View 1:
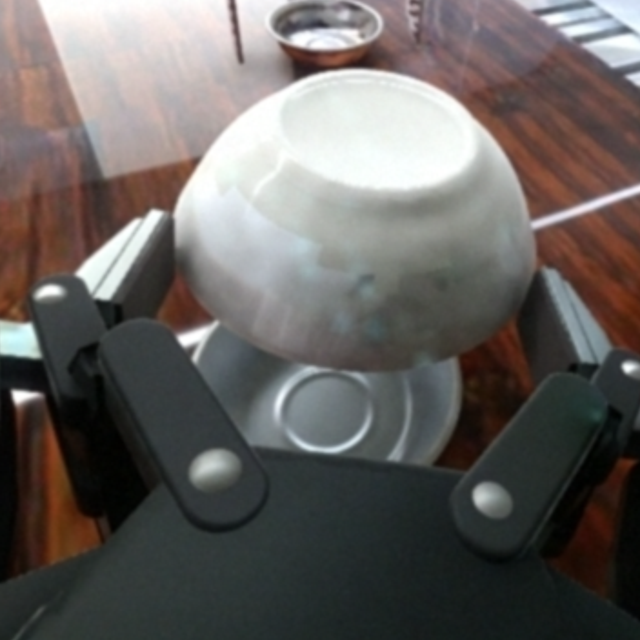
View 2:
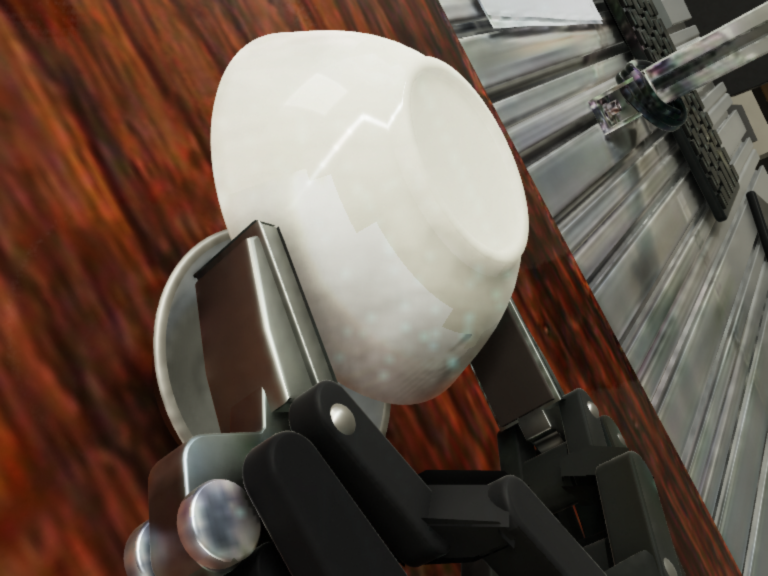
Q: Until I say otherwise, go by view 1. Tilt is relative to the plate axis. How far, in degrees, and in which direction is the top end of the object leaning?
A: 5° to the right

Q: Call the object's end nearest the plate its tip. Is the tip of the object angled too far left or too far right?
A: Too far left

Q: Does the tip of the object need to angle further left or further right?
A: Further right

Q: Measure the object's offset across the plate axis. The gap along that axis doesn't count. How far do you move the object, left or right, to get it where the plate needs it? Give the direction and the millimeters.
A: 10 mm left

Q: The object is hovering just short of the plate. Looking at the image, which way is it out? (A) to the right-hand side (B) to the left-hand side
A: A

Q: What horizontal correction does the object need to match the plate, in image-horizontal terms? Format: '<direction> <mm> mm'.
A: left 10 mm

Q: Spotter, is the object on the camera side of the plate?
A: No

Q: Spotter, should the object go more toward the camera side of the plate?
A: Yes

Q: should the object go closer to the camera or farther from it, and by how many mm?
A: closer to the camera, 31 mm
